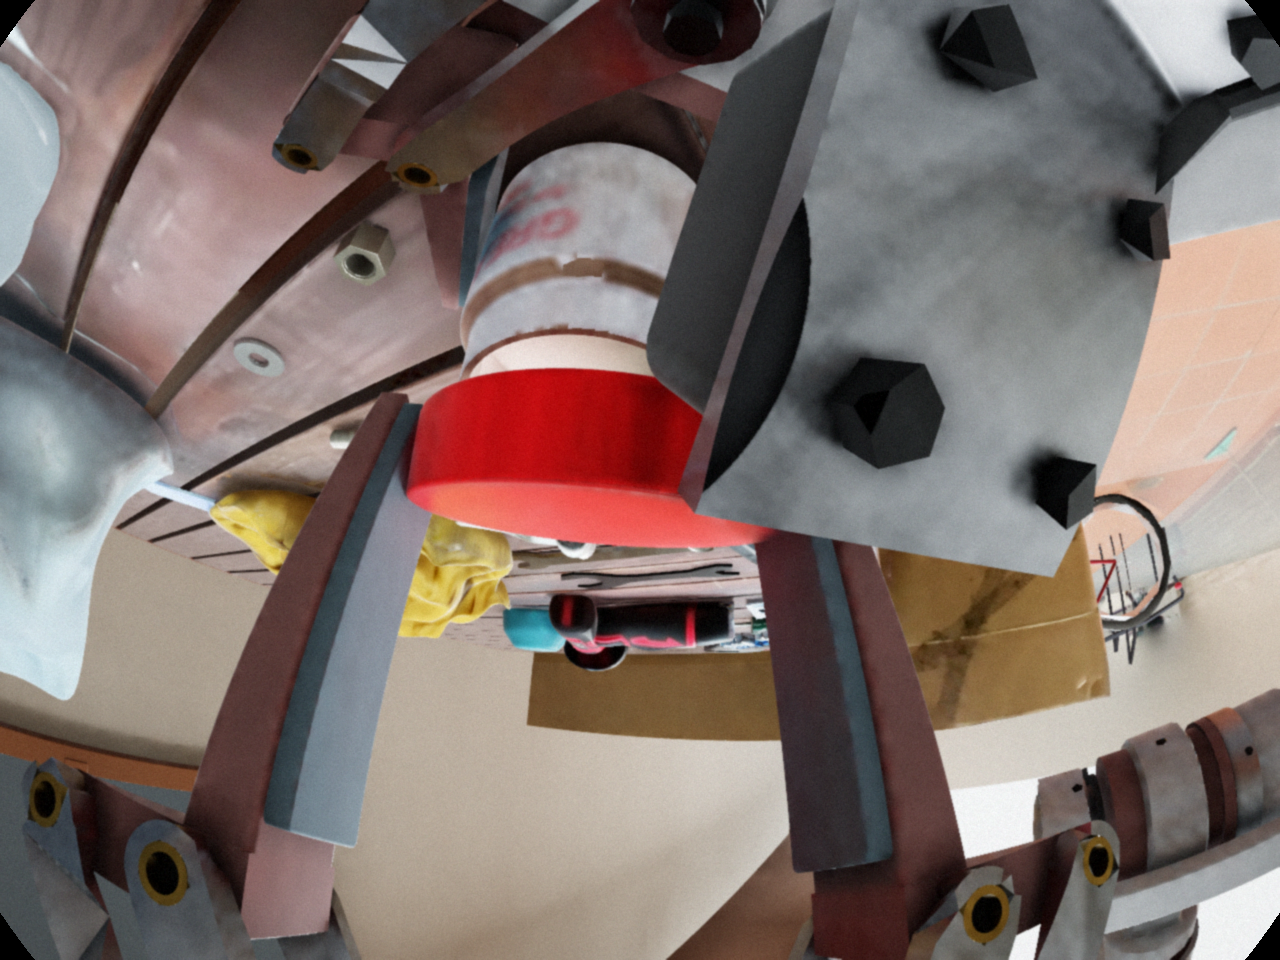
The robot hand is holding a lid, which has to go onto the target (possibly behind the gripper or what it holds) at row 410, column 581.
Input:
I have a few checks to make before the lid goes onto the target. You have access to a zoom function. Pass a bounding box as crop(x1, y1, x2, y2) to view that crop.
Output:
crop(320, 60, 940, 680)
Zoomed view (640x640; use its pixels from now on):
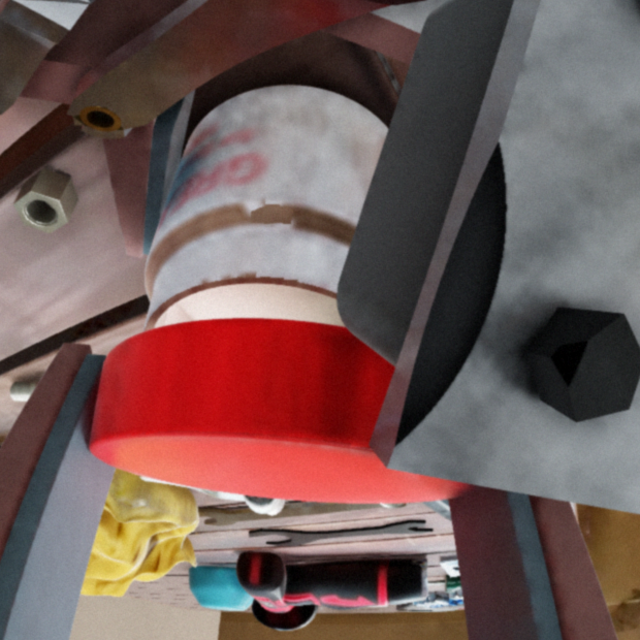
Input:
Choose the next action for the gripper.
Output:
Swing the lid's rear end 11 degrees toward the camera, pivoting on its leading end. Move the lid 4.3 mm left and 20.2 mm away from the camera. Then push it straight on.
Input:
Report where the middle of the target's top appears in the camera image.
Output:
(270, 361)
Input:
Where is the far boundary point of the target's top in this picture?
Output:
(266, 417)
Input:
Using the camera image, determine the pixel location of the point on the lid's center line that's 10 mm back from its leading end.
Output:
(286, 463)
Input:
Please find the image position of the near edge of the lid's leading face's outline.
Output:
(306, 319)
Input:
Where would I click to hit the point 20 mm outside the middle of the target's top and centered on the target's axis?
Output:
(260, 456)
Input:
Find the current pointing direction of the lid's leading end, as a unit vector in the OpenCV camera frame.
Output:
[0.07, -0.97, 0.23]
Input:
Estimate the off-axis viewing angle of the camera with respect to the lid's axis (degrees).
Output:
73 degrees
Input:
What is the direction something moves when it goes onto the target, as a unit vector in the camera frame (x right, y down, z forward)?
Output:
[0.04, -0.91, 0.41]
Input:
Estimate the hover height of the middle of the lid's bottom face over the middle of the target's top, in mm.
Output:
17.9 mm
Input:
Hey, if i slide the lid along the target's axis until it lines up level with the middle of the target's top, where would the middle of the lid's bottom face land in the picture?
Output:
(300, 301)
